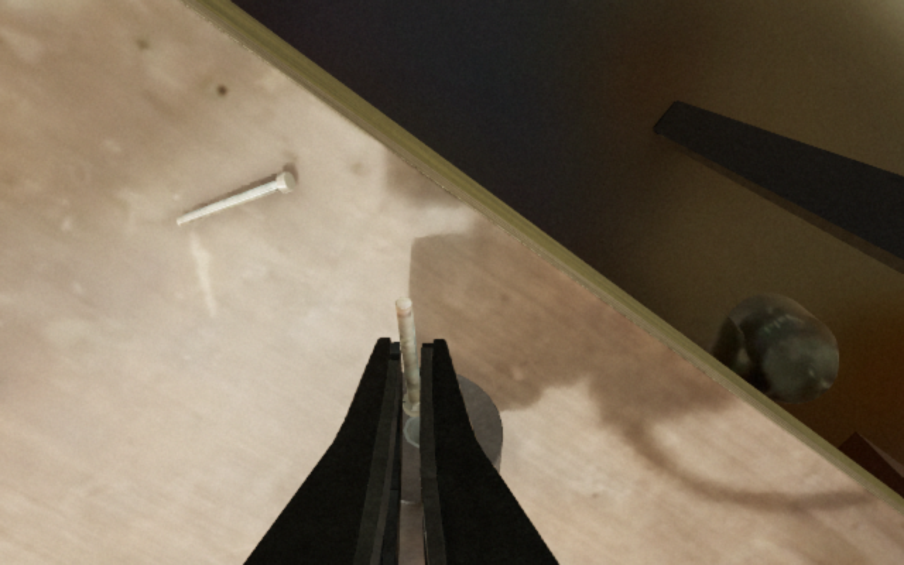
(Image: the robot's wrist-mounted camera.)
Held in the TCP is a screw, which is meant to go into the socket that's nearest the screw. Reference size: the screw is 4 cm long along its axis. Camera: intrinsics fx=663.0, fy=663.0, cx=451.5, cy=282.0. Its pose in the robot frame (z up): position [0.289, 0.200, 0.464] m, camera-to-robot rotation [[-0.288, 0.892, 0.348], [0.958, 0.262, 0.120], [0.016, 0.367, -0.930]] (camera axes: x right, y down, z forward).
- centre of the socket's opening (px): (424, 430)
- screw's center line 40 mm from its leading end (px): (403, 303)
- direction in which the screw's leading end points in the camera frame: [0.03, 0.67, 0.74]
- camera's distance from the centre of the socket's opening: 19.1 cm
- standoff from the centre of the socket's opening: 21 mm
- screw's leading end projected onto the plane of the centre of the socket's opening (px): (419, 450)
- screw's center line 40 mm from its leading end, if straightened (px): (407, 297)
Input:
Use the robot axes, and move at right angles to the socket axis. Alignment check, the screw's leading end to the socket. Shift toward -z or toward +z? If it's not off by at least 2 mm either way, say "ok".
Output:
-z
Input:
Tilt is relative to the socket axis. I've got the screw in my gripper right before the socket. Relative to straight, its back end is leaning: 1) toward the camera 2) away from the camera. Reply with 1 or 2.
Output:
1
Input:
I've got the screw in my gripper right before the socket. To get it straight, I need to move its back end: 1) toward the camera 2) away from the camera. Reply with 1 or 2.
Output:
2
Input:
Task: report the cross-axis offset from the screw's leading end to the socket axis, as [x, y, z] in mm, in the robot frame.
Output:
[-2.9, 0.6, -5.8]
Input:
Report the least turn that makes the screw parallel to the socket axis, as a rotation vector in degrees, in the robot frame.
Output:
[0, -2, -1]
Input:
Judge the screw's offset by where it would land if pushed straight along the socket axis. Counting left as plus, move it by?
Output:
-2 mm
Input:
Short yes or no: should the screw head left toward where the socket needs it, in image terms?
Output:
No
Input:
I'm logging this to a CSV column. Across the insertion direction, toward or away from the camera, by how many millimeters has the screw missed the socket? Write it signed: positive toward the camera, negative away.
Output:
6
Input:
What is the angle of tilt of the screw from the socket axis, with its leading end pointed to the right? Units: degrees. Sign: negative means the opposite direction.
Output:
1
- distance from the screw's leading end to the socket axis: 7 mm
